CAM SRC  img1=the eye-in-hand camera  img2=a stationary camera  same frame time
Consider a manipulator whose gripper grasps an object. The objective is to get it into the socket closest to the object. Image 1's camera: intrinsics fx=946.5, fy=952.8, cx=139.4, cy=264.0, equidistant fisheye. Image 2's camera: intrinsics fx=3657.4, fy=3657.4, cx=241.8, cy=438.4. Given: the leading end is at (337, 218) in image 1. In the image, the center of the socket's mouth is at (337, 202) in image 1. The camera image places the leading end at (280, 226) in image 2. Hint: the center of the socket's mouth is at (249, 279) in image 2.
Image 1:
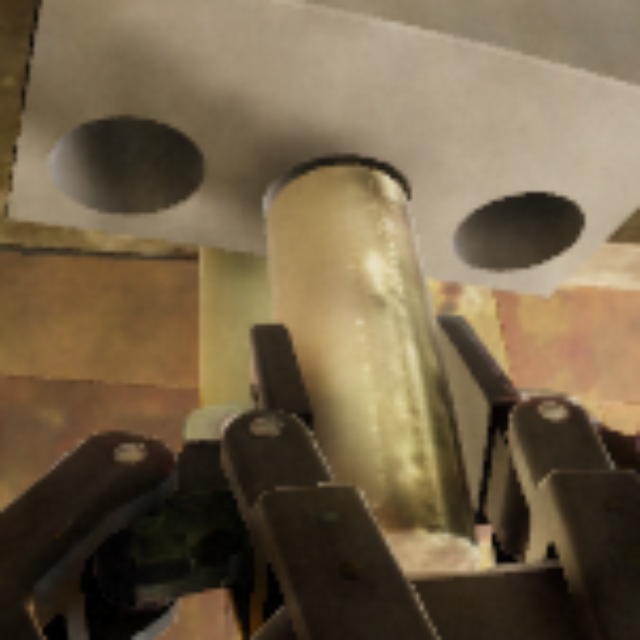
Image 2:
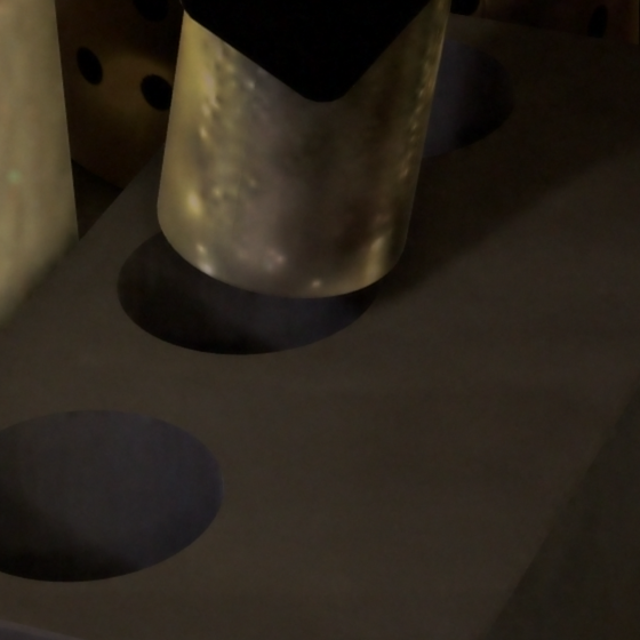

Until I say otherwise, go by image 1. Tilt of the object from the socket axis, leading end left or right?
left

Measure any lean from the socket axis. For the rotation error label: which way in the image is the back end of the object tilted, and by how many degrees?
Right, 3°

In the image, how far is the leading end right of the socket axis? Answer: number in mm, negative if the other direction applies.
-0.4

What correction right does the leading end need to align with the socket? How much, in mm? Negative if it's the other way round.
0.4

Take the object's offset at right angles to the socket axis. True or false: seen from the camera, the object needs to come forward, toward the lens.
False

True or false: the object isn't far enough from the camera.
True

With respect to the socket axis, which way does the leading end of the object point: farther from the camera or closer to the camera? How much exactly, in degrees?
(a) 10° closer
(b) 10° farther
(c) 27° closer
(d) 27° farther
b

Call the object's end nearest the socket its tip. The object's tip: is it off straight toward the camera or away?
Away, by 10°.
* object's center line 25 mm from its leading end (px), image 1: (352, 312)
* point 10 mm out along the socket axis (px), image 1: (341, 241)
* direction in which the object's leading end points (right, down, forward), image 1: [0.03, -0.72, 0.69]
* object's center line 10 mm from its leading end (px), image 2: (292, 156)
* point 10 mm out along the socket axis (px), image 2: (244, 208)
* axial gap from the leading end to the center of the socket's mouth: 7.0 mm
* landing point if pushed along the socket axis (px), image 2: (283, 276)
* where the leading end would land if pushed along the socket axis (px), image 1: (334, 191)

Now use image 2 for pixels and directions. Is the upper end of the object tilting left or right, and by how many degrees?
Right, 10 degrees

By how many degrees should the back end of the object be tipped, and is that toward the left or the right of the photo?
10°, toward the left.

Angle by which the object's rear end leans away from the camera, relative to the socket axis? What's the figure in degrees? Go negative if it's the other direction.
-3

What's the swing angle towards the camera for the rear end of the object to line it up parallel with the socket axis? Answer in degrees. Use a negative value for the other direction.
-3
